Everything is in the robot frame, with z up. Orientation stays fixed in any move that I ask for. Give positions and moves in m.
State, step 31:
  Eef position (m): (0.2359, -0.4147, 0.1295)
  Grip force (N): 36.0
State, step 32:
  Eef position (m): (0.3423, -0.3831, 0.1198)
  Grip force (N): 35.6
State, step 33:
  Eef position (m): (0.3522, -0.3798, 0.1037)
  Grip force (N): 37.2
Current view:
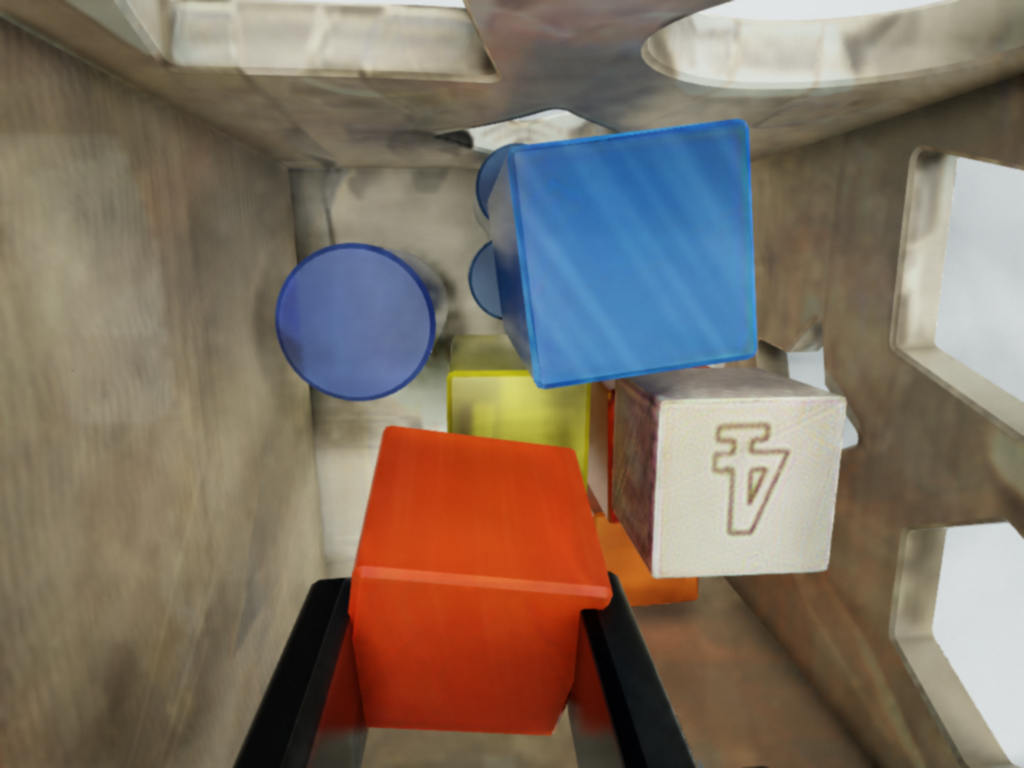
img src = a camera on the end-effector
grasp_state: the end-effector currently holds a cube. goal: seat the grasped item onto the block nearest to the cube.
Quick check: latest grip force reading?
37.2 N
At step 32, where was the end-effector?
(0.3423, -0.3831, 0.1198)
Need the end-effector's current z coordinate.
0.1037 m
